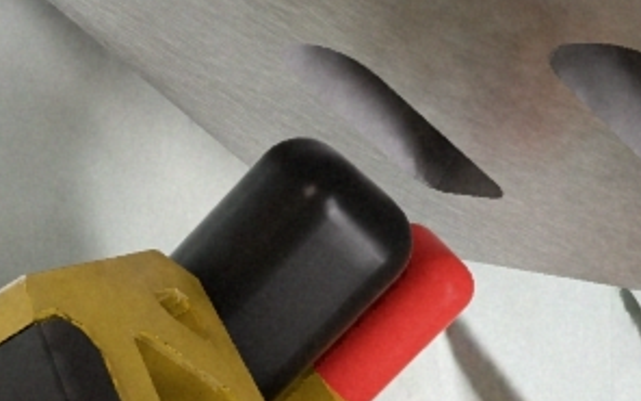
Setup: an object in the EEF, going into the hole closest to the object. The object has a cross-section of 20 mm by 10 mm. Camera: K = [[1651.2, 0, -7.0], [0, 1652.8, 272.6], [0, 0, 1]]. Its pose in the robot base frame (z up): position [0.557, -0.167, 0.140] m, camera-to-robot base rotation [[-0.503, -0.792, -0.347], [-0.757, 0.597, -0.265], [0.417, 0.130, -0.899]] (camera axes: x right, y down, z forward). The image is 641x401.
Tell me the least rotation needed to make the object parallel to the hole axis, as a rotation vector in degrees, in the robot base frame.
[22, 8, 0]
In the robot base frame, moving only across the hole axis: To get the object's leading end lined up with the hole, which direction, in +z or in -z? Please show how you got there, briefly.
Move right ≈ -3.6 mm, along [-0.77, -0.29, 0.57]
Move away from the camera ≈ 0.5 mm, along [-0.53, -0.20, -0.82]
z: -3.6 × 0.57 + 0.5 × -0.82 = -2.5 mm
Answer: -z
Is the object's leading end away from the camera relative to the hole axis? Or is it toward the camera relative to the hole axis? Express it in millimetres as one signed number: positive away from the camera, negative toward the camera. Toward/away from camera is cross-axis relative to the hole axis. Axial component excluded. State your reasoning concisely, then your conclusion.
Leading end at (394,201), hole at (387,122)
Gap along the axis ≈ 5.4 mm
Pushed straight in, it lands at (429,143)
Its miss has a component of 2.3 px toward the camera
Scale that way ≈ 4.15 px/mm
Offset = 2.3 / 4.15 = 0.6 mm
Answer: -0.6
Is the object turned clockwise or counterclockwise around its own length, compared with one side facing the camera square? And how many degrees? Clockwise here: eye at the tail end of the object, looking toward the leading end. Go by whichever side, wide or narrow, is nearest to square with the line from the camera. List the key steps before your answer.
Across its leading end, its midline runs from (316,132) to (468,265)
Square to the camera, that would run from (306,119) to (485,284)
So it's rolled about 34° clockwise
Answer: Clockwise, 34°
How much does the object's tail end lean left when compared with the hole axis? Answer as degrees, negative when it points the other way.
+13
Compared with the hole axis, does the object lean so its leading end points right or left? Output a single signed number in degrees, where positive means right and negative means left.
+13
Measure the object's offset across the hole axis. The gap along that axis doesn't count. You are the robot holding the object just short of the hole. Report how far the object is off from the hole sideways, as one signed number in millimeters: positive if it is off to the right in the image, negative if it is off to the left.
+3.6 mm
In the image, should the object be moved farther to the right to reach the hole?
No
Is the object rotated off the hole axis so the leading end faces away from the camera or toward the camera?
Toward
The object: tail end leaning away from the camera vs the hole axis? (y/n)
Yes
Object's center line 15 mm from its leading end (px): (262,337)
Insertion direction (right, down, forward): [0.54, -0.84, 0.13]
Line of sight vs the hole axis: 71°
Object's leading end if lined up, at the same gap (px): (353,179)
